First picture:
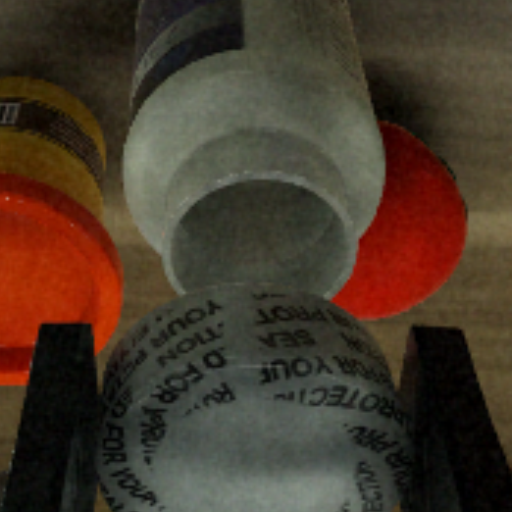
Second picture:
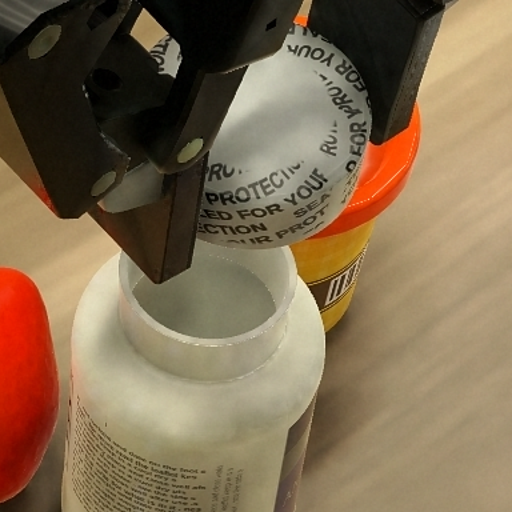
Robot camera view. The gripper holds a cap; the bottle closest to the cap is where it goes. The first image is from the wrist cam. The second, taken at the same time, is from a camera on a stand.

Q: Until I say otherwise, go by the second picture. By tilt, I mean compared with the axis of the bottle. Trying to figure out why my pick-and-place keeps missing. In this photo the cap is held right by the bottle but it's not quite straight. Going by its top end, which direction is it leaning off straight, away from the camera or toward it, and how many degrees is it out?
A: Toward the camera, 2°
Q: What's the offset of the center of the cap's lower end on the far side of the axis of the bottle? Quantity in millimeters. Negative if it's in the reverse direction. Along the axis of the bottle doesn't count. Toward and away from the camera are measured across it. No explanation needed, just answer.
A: 2
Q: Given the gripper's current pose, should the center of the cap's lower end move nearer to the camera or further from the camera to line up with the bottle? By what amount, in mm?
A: 2 mm nearer
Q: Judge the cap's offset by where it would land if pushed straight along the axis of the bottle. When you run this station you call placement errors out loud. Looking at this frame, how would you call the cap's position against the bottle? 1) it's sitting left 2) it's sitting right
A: 2
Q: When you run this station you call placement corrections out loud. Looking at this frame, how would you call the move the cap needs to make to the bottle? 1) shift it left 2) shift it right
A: 1
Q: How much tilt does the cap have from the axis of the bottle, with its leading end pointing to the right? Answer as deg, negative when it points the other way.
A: 0
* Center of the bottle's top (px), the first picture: (259, 254)
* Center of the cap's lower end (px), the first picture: (243, 384)
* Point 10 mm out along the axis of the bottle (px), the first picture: (262, 294)
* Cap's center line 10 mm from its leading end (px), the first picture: (247, 438)
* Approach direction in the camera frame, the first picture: [-0.01, -0.66, 0.75]
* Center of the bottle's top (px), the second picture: (208, 271)
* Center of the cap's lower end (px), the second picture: (245, 160)
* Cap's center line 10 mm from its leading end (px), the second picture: (250, 125)
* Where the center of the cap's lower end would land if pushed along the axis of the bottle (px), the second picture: (230, 267)
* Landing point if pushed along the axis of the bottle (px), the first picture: (236, 245)
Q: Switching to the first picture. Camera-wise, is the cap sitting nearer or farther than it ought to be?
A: nearer
